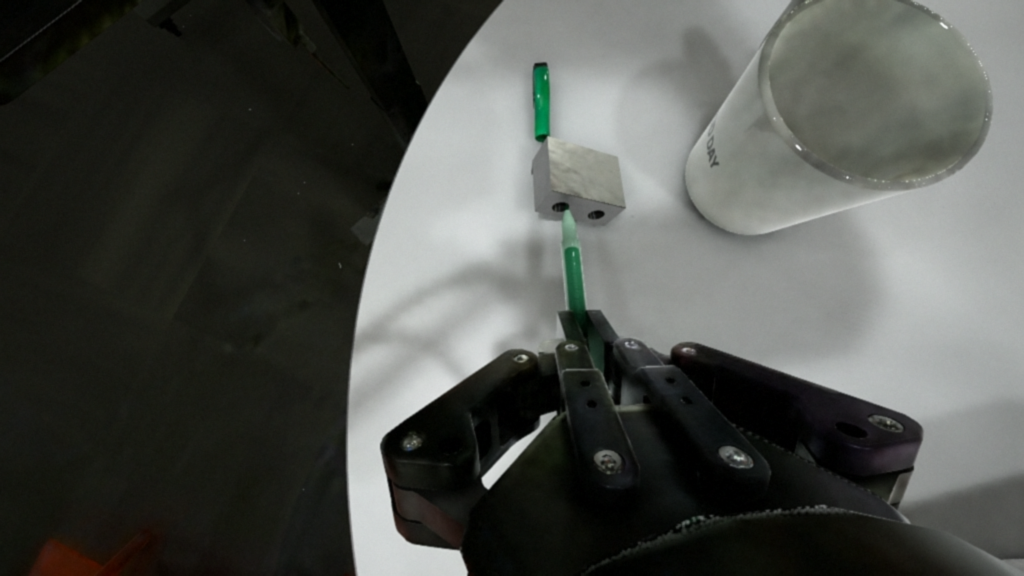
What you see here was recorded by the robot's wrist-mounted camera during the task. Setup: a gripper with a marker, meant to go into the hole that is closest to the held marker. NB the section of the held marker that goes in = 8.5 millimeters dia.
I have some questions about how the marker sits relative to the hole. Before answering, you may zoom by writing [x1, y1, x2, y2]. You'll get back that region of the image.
[520, 170, 620, 270]
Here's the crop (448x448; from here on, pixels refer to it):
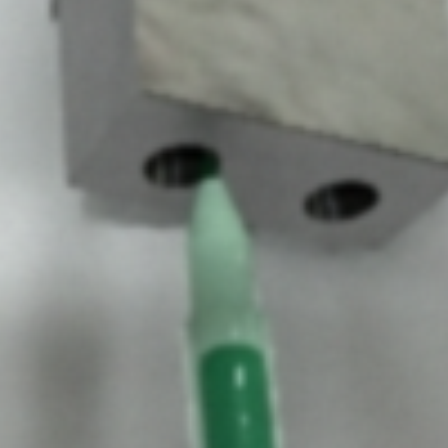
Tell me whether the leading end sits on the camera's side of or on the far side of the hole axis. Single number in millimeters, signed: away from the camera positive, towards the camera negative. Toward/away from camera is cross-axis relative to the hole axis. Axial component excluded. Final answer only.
-2.9
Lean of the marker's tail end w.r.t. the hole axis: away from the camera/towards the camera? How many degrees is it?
Towards, 0.1°
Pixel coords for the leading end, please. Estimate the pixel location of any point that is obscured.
(207, 151)
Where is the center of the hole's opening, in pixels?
(181, 166)
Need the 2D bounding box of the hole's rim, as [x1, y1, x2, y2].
[142, 143, 221, 188]
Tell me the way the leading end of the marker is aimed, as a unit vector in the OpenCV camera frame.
[-0.03, -0.93, 0.36]
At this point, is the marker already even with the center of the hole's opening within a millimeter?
Yes
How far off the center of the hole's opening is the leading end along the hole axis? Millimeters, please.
0.1 mm
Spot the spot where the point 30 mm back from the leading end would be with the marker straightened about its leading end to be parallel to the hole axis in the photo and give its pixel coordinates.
(226, 363)
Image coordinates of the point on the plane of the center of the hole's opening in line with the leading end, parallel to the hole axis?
(207, 150)
